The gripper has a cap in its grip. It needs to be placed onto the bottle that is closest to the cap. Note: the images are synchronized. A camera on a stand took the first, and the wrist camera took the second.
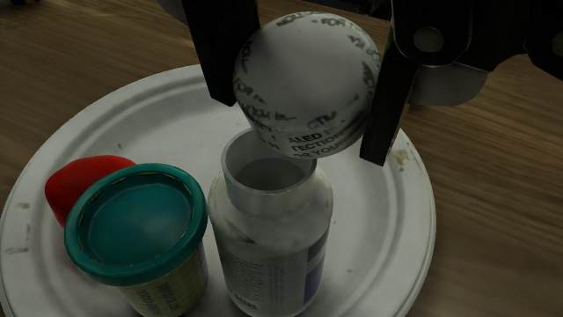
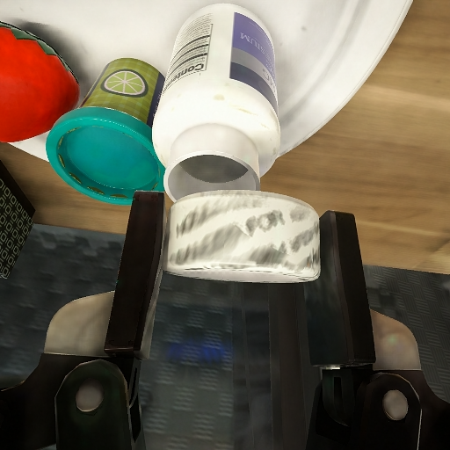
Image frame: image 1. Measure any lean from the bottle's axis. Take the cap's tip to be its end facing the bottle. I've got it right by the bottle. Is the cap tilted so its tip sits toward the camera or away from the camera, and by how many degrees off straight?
Tip away from the camera, 20°

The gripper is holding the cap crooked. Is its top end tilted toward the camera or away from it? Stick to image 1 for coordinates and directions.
toward

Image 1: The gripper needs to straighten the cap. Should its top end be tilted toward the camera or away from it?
away

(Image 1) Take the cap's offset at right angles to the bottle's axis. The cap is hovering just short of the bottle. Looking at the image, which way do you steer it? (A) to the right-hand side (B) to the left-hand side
B

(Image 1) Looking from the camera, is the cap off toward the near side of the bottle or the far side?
Far side

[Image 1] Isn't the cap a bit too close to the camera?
No

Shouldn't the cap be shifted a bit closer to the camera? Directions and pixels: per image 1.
Yes

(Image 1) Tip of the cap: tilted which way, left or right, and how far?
8° to the right

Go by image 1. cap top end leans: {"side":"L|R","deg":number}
{"side":"L","deg":8}
